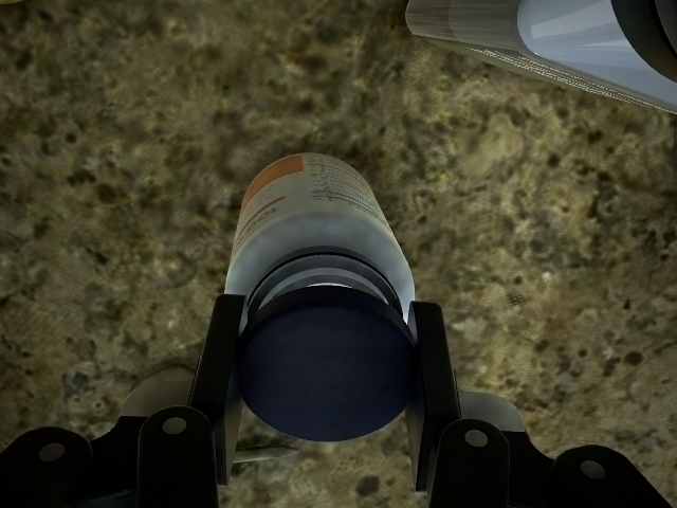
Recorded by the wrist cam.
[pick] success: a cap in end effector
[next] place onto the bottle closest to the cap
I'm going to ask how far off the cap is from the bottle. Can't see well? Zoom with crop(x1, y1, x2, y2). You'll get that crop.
crop(170, 240, 420, 490)
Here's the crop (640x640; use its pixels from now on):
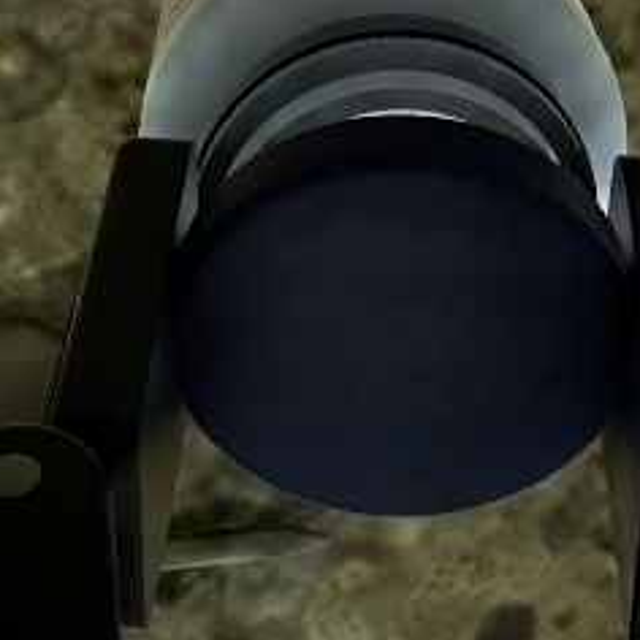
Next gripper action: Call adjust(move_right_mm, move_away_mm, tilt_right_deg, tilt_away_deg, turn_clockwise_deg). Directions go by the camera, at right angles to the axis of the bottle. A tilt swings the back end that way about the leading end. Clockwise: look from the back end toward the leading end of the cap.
adjust(0.2, 0.7, 6, -11, 0)
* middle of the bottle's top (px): [398, 260]
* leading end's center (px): [402, 303]
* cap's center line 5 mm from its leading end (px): [401, 342]
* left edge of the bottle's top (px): [212, 286]
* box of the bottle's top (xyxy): [212, 87, 581, 422]
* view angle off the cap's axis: 40°
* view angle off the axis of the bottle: 26°
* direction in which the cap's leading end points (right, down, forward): [0.00, -0.52, 0.86]
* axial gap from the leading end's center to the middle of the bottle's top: 9.4 mm
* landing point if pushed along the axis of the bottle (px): [395, 254]
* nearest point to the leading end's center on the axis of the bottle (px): [404, 309]
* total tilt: 13°
